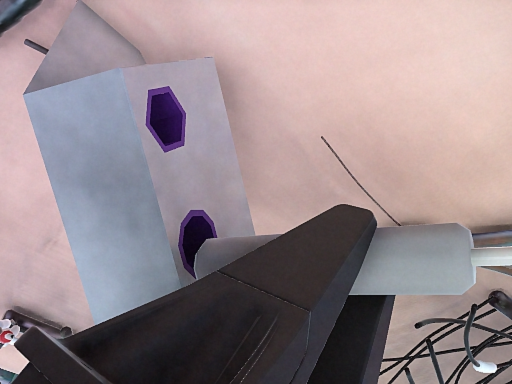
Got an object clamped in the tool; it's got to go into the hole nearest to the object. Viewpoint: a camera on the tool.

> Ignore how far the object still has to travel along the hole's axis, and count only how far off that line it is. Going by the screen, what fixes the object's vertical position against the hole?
Bring it higher
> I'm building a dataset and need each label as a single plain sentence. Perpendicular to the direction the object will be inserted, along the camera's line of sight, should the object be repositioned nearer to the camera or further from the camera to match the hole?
It should be repositioned further from the camera.
